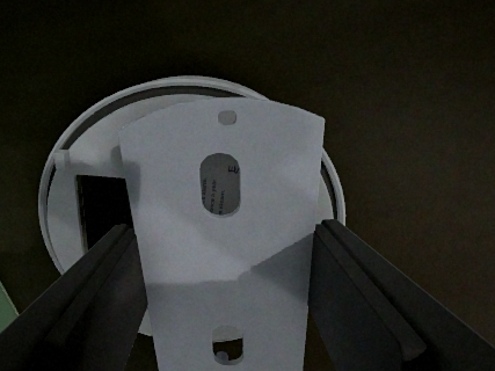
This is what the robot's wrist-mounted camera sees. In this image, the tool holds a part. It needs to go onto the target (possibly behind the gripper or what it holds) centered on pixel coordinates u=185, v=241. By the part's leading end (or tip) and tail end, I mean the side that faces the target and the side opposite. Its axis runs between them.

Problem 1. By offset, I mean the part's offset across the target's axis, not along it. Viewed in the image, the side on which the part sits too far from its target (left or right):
Right
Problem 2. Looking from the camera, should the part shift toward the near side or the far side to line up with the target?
Far side
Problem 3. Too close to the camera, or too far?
Too close.
